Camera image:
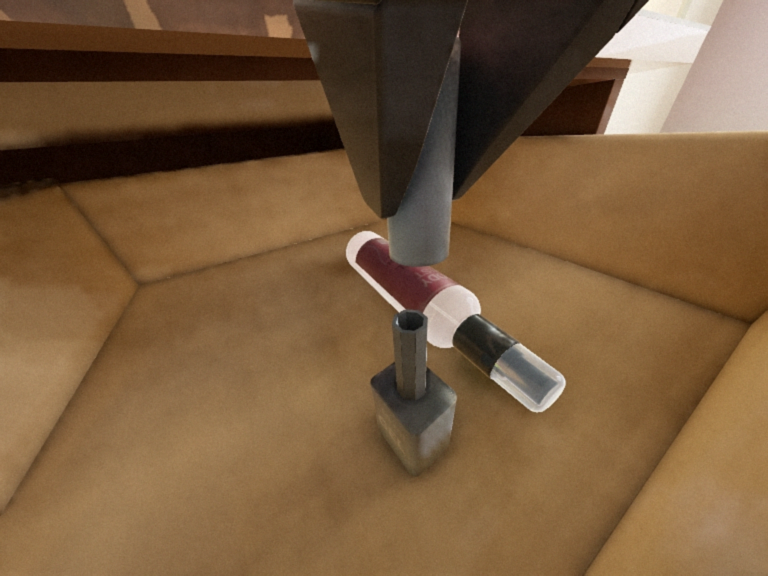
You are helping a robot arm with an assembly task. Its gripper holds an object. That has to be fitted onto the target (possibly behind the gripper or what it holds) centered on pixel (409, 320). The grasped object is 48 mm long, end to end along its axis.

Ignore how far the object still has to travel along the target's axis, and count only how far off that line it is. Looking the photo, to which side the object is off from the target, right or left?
Right
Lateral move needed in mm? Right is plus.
-2.9 mm
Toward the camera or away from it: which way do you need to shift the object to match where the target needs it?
Toward
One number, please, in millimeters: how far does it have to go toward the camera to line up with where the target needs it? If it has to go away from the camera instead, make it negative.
+1.5 mm
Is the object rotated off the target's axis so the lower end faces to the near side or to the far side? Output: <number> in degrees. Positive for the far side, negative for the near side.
-0.8
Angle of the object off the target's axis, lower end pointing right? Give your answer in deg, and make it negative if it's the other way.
0.5
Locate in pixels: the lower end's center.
(418, 252)
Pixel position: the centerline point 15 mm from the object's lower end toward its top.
(418, 199)
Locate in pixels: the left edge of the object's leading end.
(389, 253)
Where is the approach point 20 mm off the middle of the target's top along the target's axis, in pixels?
(408, 271)
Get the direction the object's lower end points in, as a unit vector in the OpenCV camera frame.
[0.09, 0.83, 0.55]
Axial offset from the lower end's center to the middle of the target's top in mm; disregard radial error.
25.4 mm
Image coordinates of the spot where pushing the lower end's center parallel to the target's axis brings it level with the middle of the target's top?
(418, 318)
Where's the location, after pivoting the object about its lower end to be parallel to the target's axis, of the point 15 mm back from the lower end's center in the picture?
(418, 199)
